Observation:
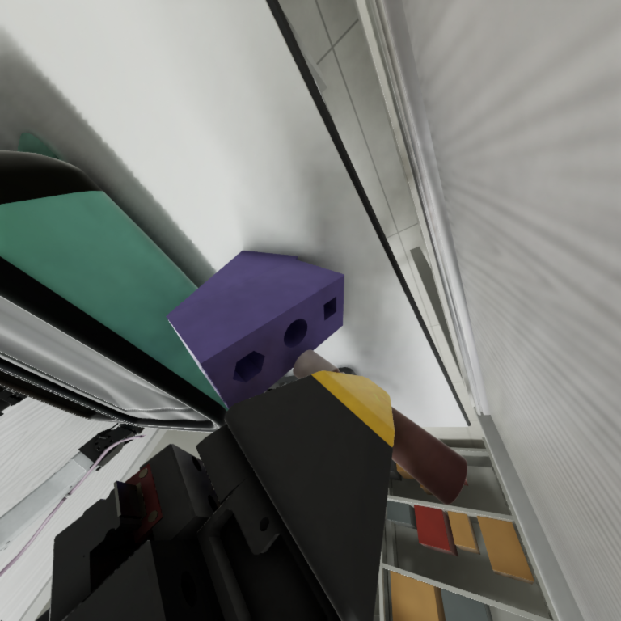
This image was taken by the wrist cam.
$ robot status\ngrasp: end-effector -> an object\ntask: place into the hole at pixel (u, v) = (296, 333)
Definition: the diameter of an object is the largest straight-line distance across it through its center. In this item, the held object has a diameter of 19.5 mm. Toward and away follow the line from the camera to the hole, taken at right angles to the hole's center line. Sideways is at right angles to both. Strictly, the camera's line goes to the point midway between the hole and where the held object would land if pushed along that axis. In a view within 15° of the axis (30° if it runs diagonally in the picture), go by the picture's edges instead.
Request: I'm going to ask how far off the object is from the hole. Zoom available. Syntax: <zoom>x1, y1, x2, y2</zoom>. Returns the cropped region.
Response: <zoom>250, 300, 370, 420</zoom>
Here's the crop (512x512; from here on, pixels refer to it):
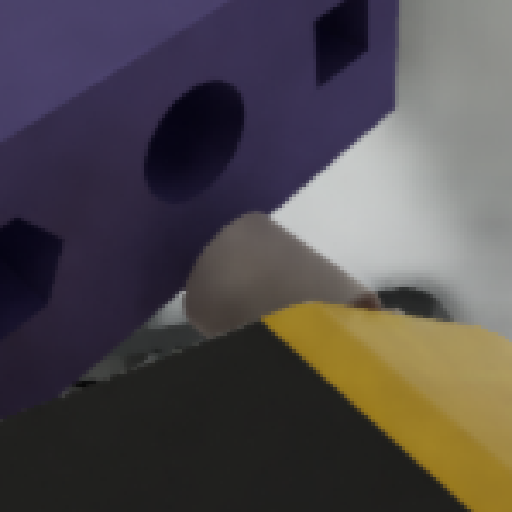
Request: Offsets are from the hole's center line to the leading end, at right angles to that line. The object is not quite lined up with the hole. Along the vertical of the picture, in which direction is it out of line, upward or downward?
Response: Downward
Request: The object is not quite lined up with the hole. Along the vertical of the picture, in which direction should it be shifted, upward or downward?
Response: Upward
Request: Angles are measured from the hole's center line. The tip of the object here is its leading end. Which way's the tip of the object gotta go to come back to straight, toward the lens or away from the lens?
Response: Away
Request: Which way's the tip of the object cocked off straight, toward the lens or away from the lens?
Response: Toward
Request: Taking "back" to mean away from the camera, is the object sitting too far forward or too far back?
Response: too far back
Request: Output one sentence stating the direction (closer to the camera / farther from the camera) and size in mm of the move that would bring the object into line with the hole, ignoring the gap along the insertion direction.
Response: Move it 12 mm closer to the camera.
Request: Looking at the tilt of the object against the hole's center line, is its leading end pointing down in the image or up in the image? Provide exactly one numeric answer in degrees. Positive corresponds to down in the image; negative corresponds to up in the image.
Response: -1
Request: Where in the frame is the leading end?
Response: [226, 265]
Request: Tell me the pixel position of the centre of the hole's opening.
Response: [197, 142]
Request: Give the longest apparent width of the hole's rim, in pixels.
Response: 136
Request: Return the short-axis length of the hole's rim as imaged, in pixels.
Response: 80
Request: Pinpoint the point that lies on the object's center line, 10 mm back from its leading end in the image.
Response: [274, 303]
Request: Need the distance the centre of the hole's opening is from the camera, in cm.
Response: 12.7 cm
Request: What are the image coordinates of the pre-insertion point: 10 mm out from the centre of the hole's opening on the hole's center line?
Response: [243, 173]
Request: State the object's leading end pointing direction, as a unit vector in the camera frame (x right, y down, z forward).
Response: [-0.73, -0.42, 0.54]
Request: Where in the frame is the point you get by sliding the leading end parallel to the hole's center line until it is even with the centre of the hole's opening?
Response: [187, 236]
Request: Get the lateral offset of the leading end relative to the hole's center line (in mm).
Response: 17
